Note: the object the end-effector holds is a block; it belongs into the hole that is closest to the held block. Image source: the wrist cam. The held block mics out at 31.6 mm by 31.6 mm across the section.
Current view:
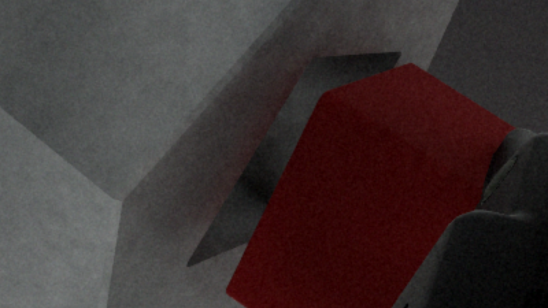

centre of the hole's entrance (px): [301, 152]
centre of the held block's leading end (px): [322, 171]
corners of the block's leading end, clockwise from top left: [321, 90], [412, 60], [323, 232], [221, 296]
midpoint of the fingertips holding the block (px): [492, 296]
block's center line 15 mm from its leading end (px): [411, 230]
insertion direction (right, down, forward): [-0.78, -0.61, 0.14]
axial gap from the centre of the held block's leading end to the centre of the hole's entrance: 5 mm
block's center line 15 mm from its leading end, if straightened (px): [406, 237]
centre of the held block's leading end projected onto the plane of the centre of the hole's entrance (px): [293, 149]

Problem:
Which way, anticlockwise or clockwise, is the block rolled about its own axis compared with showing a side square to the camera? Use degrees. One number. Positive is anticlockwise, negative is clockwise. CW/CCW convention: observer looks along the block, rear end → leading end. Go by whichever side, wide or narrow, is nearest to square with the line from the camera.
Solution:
+24

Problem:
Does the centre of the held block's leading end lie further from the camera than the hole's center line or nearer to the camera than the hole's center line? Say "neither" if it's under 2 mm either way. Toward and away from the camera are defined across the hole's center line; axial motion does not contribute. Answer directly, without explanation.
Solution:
nearer

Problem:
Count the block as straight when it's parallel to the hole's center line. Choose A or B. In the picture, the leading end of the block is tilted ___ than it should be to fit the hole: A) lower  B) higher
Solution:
A

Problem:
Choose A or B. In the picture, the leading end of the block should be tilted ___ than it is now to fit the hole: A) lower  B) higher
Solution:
B

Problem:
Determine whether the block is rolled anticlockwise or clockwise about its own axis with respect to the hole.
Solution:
anticlockwise
